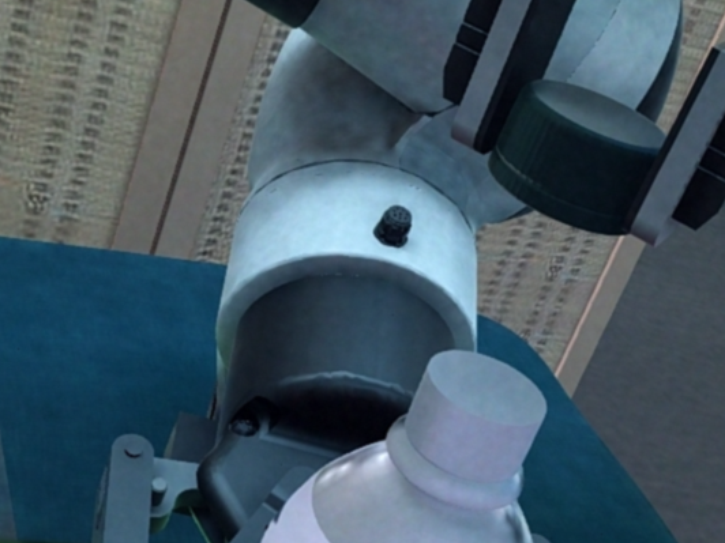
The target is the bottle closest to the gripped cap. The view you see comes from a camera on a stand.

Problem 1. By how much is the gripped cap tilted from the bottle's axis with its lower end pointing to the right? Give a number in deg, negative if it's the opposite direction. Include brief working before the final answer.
Lower end at (562, 194)
10 mm back along its center line: (583, 148)
If it were straight, that would be at (583, 148)
The difference has a component of 0.8 px to the right
At about 5.29 px/mm, that's 0.8 / 5.29 = 0.2 mm
Its rear end leans asin(0.2 / 10) = 1° that way, so its lower end points to the left
=> -1

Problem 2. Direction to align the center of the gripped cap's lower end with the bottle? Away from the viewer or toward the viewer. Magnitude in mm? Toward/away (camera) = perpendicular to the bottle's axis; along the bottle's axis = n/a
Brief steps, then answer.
Lower end at (562, 194), bottle at (487, 386)
Gap along the axis ≈ 48.0 mm
Pushed straight on, it lands at (473, 395)
Its miss has a component of 14.2 px toward the viewer
Scale that way ≈ 2.21 px/mm
Offset = 14.2 / 2.21 = 6.4 mm
=> 6.4 mm away
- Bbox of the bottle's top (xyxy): [428, 350, 546, 424]
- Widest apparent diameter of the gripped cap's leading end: 165 px
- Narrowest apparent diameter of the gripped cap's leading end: 53 px
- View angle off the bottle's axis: 63°
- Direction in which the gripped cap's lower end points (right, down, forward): [-0.34, 0.84, 0.42]
